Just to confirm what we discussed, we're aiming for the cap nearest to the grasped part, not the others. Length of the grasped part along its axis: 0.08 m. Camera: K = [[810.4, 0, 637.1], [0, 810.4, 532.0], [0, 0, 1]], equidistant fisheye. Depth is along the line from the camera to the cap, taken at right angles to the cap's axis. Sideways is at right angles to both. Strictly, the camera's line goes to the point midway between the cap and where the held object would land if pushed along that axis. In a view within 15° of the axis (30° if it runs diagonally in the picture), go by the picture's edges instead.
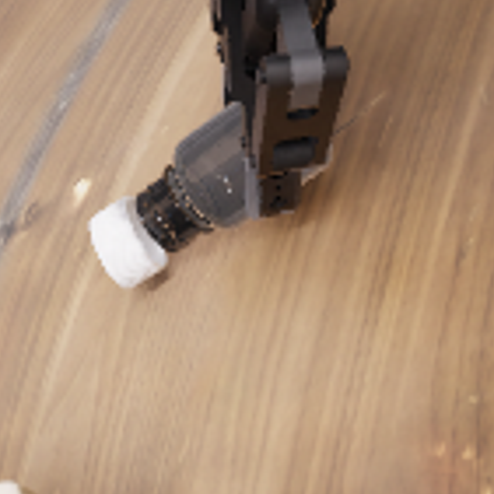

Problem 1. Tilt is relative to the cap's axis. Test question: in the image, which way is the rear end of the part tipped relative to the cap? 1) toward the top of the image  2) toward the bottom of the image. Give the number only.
1

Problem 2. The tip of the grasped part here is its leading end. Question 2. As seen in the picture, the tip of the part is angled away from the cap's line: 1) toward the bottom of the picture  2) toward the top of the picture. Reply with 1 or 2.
1

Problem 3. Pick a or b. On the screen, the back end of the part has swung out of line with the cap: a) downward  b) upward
b

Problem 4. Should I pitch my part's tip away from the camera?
No.

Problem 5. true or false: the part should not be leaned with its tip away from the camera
true
